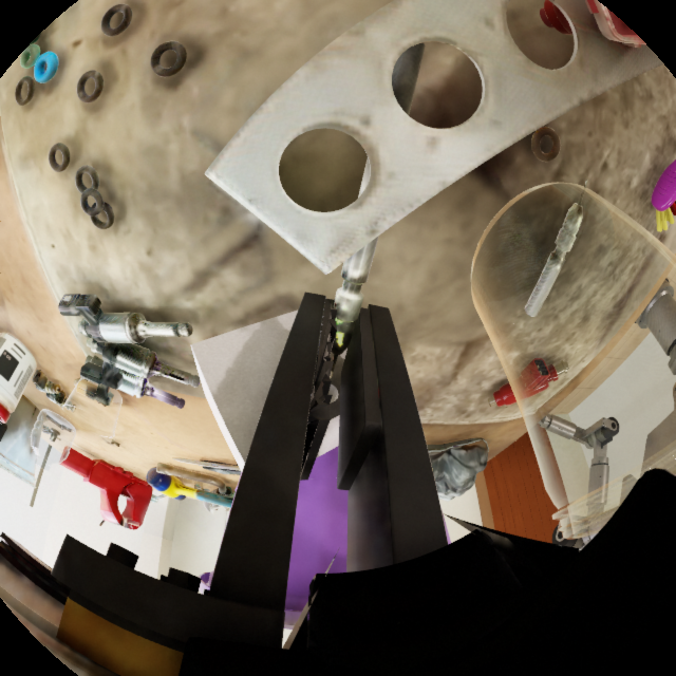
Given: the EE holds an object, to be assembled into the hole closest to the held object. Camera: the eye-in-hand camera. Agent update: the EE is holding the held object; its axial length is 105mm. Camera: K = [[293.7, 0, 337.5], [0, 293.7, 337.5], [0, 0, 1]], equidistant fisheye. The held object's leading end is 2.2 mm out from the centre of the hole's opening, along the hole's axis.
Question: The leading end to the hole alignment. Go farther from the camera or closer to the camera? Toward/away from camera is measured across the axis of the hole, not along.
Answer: closer
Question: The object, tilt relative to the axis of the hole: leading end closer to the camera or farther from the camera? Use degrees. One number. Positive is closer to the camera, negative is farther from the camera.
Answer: 12
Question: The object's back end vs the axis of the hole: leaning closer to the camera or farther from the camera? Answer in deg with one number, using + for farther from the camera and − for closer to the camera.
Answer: 12
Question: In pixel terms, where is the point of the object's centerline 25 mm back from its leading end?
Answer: [345, 316]
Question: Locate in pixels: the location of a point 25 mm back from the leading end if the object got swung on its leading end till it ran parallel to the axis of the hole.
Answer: [345, 327]
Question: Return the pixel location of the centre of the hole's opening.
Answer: [326, 392]
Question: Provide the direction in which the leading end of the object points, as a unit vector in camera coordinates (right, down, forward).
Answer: [-0.19, 0.82, 0.54]
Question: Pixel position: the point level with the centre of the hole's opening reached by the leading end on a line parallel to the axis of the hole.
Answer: [329, 382]
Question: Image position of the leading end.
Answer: [330, 378]
